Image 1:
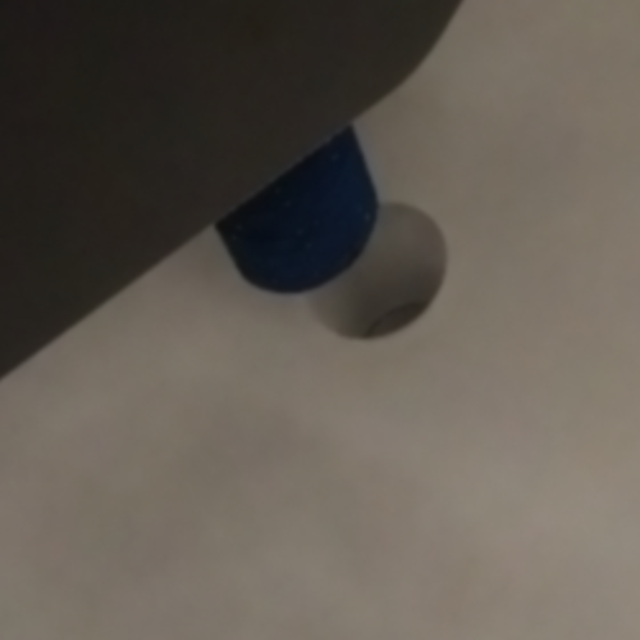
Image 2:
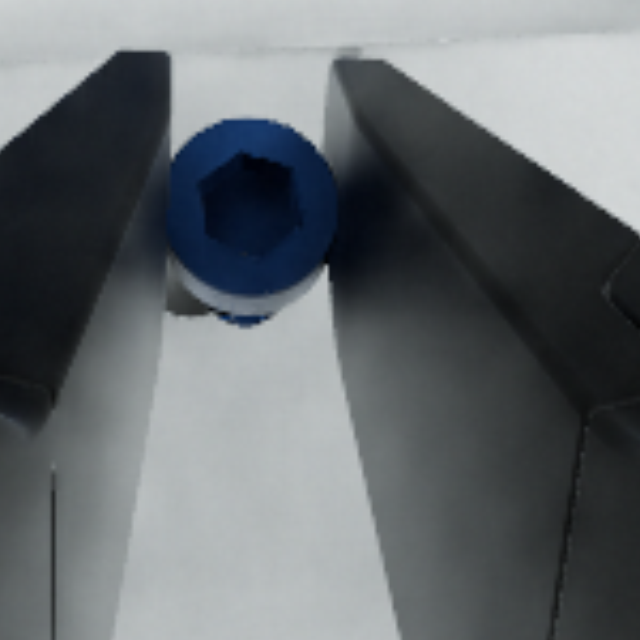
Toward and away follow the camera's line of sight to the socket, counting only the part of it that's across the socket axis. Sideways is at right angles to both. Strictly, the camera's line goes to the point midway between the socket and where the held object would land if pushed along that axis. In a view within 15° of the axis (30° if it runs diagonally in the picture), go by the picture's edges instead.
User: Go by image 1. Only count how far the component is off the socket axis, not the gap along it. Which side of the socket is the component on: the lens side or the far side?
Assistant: the lens side
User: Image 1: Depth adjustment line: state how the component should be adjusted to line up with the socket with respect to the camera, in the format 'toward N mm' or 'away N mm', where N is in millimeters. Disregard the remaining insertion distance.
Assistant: away 5.1 mm
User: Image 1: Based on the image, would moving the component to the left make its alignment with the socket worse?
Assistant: Yes
